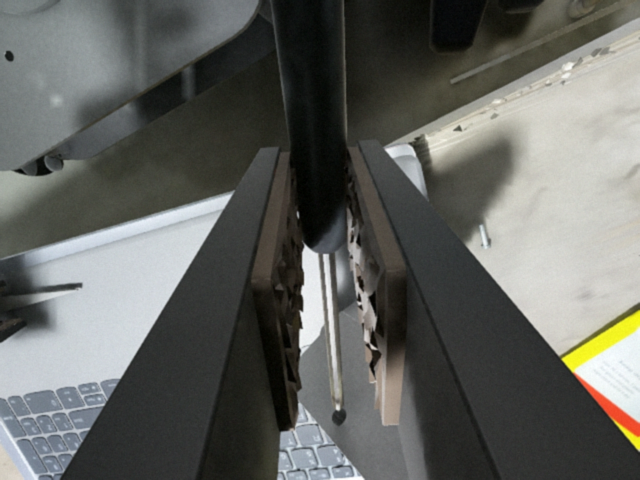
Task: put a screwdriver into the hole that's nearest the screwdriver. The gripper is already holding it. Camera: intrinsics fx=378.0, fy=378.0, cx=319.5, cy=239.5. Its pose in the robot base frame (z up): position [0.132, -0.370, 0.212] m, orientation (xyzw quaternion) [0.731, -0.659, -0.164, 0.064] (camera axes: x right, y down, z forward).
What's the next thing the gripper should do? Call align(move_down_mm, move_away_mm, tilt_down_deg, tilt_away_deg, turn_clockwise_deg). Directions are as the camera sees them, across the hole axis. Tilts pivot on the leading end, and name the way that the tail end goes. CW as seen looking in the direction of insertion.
align(1.3, -1.4, 20, 18, 0)
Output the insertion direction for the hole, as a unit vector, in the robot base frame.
[-0.78, -0.53, -0.34]
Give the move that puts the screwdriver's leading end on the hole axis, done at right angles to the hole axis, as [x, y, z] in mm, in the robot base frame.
[-0.6, -0.3, 1.8]
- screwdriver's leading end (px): (338, 411)
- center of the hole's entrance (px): (339, 416)
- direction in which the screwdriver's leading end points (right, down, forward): [0.07, 0.81, 0.59]
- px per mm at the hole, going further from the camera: 2.4
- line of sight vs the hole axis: 39°
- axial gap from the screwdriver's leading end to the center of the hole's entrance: 0.2 mm
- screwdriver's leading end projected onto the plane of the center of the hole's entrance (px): (338, 411)
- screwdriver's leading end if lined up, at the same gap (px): (338, 416)
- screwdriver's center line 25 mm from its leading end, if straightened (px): (299, 374)
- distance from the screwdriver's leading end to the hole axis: 1.9 mm
